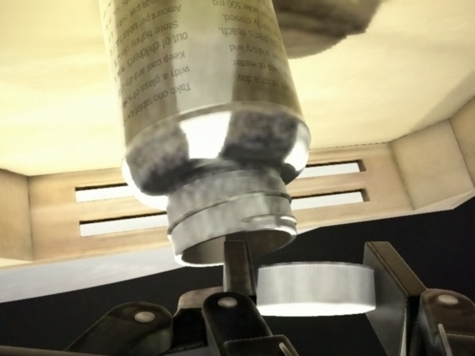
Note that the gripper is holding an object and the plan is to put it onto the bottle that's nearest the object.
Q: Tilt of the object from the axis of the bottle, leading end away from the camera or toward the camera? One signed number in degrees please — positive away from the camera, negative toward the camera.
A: -2
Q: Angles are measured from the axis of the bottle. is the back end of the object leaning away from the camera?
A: yes
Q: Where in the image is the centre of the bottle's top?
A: (236, 248)
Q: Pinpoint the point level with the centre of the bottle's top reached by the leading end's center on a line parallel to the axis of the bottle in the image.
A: (300, 247)
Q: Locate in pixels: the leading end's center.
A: (306, 272)
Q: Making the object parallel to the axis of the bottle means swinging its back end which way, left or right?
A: Right
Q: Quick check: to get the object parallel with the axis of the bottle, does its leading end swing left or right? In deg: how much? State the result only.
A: Left, 12°
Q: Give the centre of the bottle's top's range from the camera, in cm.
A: 15.7 cm
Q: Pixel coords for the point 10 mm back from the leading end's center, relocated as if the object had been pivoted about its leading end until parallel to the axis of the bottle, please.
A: (314, 305)
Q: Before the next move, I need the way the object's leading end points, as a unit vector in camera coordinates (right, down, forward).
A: [-0.01, -0.95, 0.31]
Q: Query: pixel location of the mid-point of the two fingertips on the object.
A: (304, 270)
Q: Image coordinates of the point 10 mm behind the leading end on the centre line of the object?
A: (308, 306)
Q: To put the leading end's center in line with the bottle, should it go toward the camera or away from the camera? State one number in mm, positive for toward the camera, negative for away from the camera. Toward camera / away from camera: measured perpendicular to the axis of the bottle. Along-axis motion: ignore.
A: 16
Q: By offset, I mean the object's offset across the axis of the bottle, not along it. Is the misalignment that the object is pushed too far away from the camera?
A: Yes
